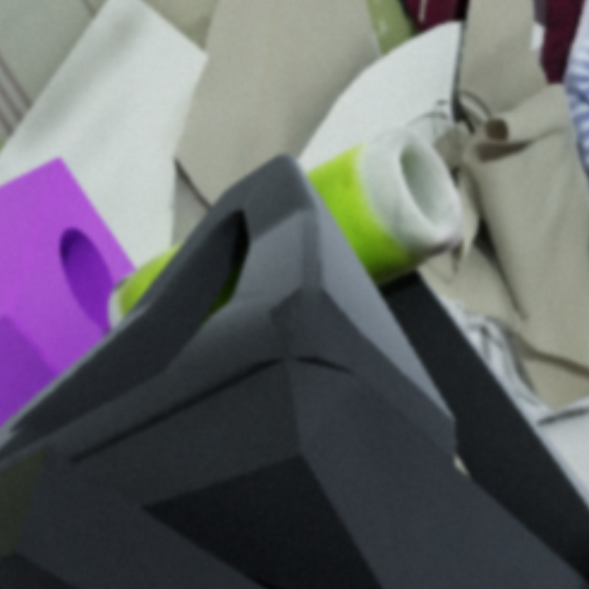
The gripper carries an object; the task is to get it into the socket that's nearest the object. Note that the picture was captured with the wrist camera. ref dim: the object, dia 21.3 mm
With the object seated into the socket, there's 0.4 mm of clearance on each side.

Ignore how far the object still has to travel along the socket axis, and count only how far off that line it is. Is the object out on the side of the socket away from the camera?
No
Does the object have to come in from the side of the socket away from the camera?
No
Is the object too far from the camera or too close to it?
Too close to the camera, by 7.8 mm.
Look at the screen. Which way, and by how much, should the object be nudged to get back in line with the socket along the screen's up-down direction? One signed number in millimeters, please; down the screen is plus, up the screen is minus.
-13.1 mm
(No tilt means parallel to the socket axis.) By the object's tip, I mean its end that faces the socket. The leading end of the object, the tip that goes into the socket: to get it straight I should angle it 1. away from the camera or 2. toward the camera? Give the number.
2
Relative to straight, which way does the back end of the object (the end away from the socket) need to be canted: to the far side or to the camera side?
Far side
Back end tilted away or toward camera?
toward
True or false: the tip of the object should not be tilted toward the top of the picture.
False
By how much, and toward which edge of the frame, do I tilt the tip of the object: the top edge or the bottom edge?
3.8° toward the top edge
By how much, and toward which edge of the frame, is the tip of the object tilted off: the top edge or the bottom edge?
3.8° toward the bottom edge
